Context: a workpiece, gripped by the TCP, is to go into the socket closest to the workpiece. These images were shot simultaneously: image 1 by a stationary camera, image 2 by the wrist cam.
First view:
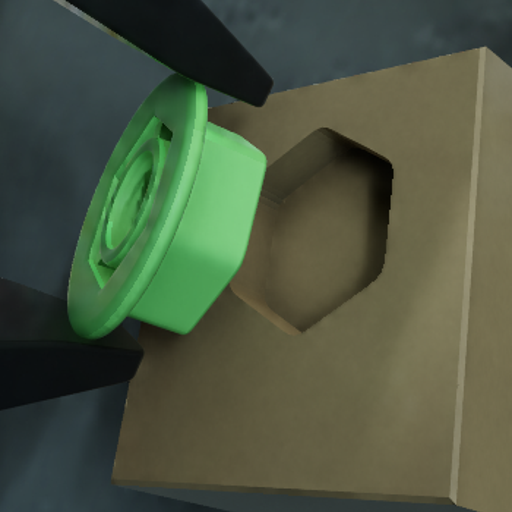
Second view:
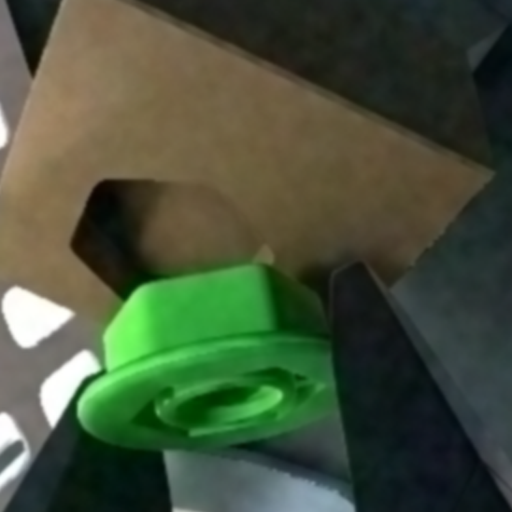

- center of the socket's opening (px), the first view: [308, 227]
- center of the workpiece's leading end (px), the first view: [214, 232]
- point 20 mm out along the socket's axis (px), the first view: [205, 173]
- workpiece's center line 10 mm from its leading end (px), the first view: [143, 204]
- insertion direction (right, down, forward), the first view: [0.61, 0.41, 0.68]
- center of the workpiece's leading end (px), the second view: [211, 316]
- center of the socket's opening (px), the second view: [168, 252]
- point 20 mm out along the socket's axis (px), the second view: [134, 372]
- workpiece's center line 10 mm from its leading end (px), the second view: [225, 390]
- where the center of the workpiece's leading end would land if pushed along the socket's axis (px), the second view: [223, 256]
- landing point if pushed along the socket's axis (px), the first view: [266, 256]
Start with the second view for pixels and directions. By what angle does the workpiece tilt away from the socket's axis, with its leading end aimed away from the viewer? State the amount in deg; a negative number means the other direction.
-11
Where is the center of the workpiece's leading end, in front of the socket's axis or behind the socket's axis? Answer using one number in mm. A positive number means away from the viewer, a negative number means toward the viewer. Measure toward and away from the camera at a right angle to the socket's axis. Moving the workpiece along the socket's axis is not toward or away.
-1.8
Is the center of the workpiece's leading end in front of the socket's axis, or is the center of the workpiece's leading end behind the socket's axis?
in front
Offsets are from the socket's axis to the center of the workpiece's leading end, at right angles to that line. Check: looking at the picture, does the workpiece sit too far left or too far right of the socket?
Too far right
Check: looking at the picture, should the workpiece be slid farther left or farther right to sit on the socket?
Farther left
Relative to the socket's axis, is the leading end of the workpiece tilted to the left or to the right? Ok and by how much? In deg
20 deg left
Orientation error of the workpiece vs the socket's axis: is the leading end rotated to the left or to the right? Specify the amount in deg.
20 deg left
